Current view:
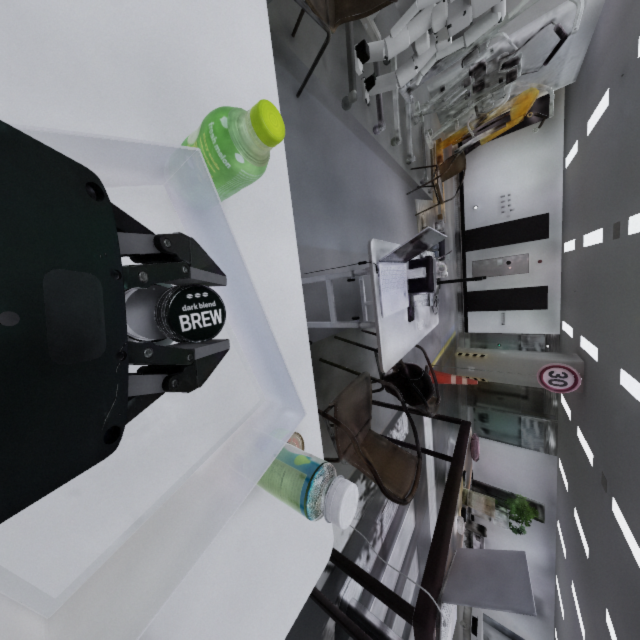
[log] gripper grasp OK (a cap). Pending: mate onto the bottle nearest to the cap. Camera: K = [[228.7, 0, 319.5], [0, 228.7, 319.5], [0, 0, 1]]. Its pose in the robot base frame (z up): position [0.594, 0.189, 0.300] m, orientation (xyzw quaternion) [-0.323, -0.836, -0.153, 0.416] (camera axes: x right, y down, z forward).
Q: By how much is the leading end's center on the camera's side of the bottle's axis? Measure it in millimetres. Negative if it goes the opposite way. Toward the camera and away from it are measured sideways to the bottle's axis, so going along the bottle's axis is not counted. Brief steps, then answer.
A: Leading end at (186, 314), bottle at (158, 312)
Gap along the axis ≈ 3.0 mm
Pushed straight on, it lands at (184, 314)
Its miss has a component of 25.6 px farther from the camera
Scale that way ≈ 1.72 px/mm
Offset = 25.6 / 1.72 = 14.9 mm
Final answer: -14.9
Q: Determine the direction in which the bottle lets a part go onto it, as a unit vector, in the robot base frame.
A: [0.00, 0.00, -1.00]
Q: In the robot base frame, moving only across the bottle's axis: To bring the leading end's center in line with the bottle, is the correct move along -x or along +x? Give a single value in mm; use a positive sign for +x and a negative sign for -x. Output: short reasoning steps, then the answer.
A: Move down in the image ≈ -2.4 mm, along [0.58, 0.81, 0.00]
Move farther from the camera ≈ -14.9 mm, along [-0.81, 0.58, 0.00]
x: -2.4 × 0.58 + -14.9 × -0.81 = 10.7 mm
Final answer: 10.7
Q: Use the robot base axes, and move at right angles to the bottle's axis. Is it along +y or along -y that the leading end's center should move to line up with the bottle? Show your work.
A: Move down in the image ≈ -2.4 mm, along [0.58, 0.81, 0.00]
Move farther from the camera ≈ -14.9 mm, along [-0.81, 0.58, 0.00]
y: -2.4 × 0.81 + -14.9 × 0.58 = -10.6 mm
Final answer: -y
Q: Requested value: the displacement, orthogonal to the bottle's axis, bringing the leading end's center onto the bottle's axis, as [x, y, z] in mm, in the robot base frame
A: [10.7, -10.6, 0.0]
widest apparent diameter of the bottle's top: 63 px
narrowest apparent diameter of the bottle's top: 54 px
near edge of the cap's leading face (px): (153, 316)
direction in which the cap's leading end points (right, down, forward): [-0.81, 0.00, 0.59]
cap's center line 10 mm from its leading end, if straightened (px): (193, 313)
